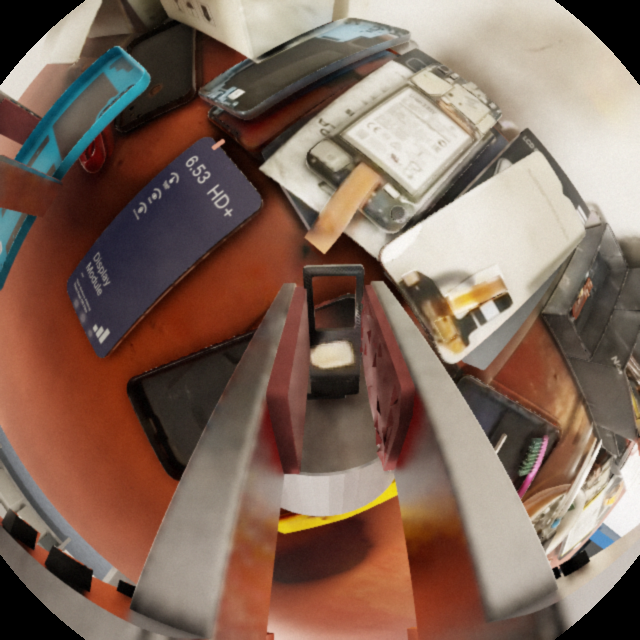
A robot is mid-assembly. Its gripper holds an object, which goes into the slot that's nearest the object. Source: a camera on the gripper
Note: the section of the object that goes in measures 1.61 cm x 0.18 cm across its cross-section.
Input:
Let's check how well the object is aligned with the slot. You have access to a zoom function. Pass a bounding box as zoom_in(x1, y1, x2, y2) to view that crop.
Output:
zoom_in(230, 230, 460, 460)
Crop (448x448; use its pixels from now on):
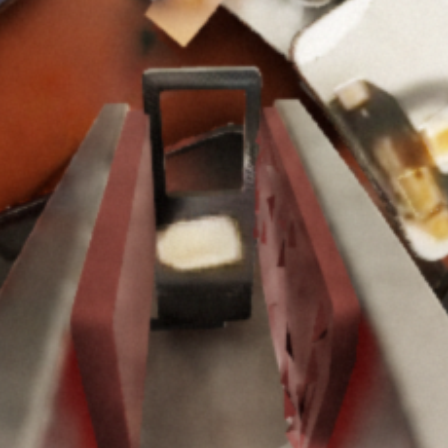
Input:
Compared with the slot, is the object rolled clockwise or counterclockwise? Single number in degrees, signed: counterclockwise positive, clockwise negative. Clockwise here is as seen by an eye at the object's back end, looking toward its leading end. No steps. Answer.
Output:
-1
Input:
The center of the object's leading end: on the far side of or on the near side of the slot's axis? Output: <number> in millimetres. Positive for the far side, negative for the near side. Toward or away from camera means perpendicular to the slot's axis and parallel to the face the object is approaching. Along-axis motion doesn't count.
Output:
-0.8
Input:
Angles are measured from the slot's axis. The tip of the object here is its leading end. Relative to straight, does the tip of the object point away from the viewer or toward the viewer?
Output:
away
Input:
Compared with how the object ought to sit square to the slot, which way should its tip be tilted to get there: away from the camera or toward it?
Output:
Toward it
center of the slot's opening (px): [175, 323]
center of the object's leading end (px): [204, 321]
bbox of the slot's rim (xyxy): [124, 316, 225, 330]
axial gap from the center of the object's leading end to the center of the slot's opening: 1.1 mm
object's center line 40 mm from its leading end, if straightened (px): [203, 96]
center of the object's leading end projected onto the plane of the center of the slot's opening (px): [204, 326]
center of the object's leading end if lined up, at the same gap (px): [174, 319]
